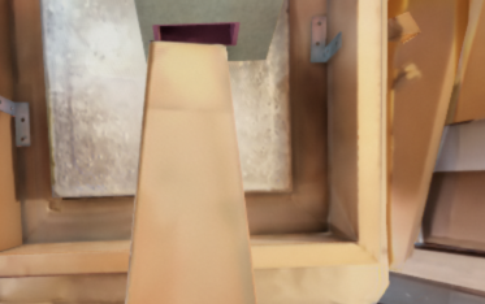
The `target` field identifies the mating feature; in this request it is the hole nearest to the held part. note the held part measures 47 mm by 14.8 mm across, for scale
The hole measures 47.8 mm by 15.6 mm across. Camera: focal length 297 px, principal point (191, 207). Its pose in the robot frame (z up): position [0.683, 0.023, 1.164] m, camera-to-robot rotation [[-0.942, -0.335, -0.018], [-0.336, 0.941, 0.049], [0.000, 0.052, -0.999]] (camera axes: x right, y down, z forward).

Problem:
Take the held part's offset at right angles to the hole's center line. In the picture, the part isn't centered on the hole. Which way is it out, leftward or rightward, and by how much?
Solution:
Leftward, 6.3 mm
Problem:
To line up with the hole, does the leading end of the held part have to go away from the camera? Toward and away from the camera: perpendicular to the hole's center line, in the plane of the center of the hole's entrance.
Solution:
No
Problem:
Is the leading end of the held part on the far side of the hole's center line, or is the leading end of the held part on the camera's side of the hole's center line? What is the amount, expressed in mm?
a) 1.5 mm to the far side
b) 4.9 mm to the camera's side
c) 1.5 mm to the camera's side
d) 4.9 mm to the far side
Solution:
a
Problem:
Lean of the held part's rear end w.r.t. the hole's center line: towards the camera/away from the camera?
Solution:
Towards
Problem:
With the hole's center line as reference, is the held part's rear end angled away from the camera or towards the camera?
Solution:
Towards
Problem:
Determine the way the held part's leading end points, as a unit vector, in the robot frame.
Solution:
[0.30, -0.76, -0.58]
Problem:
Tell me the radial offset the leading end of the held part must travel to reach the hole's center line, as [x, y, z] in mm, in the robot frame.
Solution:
[-5.6, -2.9, 1.6]
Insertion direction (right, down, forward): [-0.04, -0.95, 0.30]
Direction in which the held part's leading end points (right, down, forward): [-0.03, -0.84, 0.54]
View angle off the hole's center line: 42°
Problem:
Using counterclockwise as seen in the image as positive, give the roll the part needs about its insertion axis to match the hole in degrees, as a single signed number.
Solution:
5
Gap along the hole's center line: 12.2 mm
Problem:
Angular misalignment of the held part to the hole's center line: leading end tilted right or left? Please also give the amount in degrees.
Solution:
0°
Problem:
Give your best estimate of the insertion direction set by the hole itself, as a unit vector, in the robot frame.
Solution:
[0.35, -0.87, -0.35]
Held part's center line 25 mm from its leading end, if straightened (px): (188, 85)
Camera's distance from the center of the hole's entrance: 22.0 cm
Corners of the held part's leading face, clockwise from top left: (149, 39), (225, 43), (222, 66), (150, 62)
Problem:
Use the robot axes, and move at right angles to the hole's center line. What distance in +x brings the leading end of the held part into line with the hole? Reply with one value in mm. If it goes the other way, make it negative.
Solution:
-5.6
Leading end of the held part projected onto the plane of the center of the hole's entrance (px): (186, 38)
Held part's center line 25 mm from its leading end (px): (188, 77)
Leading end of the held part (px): (187, 53)
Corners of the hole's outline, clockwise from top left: (157, 26), (235, 23), (231, 44), (160, 47)
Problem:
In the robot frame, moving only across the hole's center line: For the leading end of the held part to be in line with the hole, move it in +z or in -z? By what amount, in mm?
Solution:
1.6 mm +z
